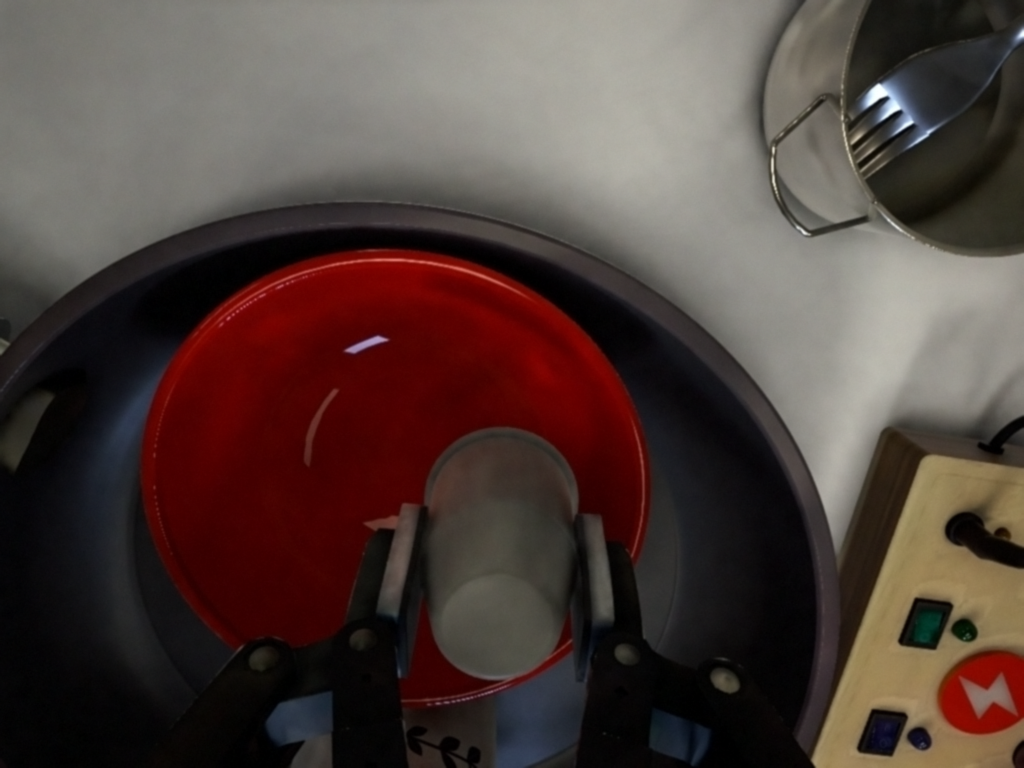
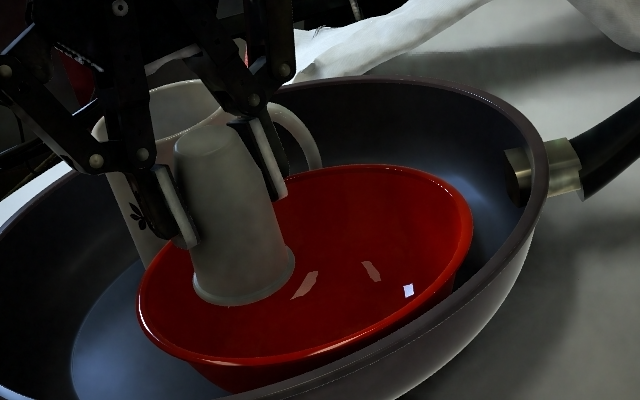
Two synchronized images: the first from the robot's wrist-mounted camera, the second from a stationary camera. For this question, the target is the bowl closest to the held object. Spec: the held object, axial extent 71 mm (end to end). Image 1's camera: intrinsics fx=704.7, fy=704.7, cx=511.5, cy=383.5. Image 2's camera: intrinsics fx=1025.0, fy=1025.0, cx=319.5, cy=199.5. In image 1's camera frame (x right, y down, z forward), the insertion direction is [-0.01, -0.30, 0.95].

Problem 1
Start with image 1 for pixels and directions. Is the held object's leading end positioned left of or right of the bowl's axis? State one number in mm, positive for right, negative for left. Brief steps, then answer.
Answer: Leading end at (501, 498), bowl at (397, 504)
Gap along the axis ≈ 9.3 mm
Pushed straight in, it lands at (501, 485)
Its miss has a component of 99.4 px right
Scale that way ≈ 3.14 px/mm
Offset = 99.4 / 3.14 = 31.7 mm
=> 31.7
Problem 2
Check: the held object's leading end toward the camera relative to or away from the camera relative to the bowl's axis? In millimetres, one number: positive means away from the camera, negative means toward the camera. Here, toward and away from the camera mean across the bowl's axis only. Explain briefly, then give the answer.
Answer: Image 1: leading end at (501, 498), bowl at (397, 504)
Image 2: leading end at (245, 274), bowl at (300, 250)
Let g be the gap along the axis, d the offset away from image 1's camera, and s the offset to the right in image 1
s ≈ 31.7 mm
In image 1 it looks -10.2 mm out along the axis: 0.48 g + 0.87 d - 0.13 s = -10.2
In image 2 it looks -2.5 mm out along the axis: 0.86 g + 0.49 d - 0.15 s = -2.5
Solving: g = 9.6 mm, d = -12.3 mm
=> -12.3
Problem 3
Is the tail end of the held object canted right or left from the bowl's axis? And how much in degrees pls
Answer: 2° left
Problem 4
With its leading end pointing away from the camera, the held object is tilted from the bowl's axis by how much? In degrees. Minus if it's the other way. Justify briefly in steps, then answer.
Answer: Leading end at (501, 498)
50 mm back along its center line: (498, 578)
If it were straight, that would be at (501, 594)
The difference has a component of 15.0 px toward the camera
At about 3.67 px/mm, that's 15.0 / 3.67 = 4.1 mm
Its tail end leans asin(4.1 / 50) = 5° that way, so its leading end points away from the camera
=> 5
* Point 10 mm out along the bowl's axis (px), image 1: (393, 519)
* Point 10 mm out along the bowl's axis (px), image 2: (294, 233)
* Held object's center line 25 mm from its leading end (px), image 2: (231, 229)
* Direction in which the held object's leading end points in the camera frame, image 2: [0.20, 0.83, 0.53]
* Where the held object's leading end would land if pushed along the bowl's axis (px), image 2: (251, 291)
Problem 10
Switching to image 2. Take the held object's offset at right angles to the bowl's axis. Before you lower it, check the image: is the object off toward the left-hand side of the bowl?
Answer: Yes
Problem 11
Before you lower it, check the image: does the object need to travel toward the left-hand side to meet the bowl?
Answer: No
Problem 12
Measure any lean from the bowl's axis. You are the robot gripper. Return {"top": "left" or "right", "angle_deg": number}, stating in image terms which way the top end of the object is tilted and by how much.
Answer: {"top": "right", "angle_deg": 3}
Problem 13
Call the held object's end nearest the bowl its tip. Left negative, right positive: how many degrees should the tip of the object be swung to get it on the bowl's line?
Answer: 3°
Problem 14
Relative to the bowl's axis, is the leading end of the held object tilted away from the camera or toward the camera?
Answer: Away
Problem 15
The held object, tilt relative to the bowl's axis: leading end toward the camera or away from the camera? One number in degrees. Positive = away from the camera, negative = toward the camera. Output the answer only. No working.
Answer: 4
